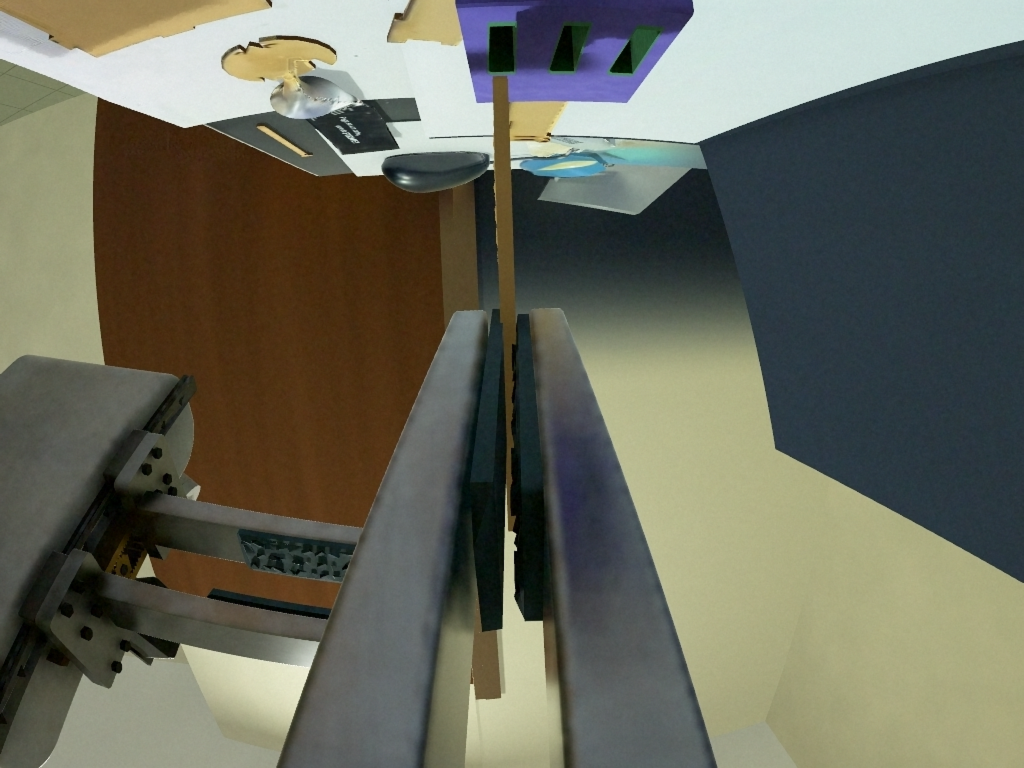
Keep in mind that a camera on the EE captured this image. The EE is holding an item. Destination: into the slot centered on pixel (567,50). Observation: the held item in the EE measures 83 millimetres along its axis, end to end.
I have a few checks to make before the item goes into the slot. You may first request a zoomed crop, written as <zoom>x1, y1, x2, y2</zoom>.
<zoom>200, 0, 760, 560</zoom>
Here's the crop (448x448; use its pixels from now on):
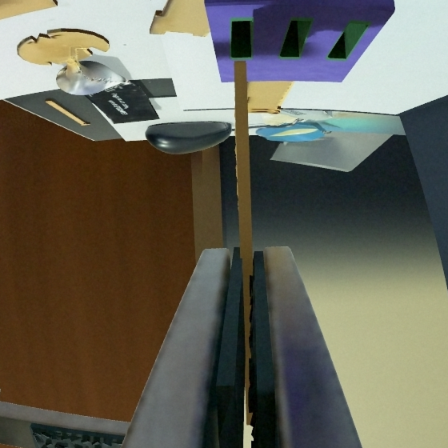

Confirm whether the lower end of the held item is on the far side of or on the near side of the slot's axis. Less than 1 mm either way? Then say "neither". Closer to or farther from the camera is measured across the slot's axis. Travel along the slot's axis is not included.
Near side

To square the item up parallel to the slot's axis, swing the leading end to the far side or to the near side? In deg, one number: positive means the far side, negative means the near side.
0.2

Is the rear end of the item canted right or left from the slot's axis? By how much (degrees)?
Right, 0.1°
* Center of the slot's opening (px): [293, 40]
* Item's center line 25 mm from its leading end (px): [243, 173]
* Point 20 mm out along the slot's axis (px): [297, 116]
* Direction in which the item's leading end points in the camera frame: [-0.03, -0.97, -0.22]
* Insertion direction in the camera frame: [-0.03, -0.98, -0.22]
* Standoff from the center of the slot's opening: 9 mm
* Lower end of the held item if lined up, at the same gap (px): [295, 73]
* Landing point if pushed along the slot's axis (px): [239, 34]
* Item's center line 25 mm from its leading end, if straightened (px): [243, 173]
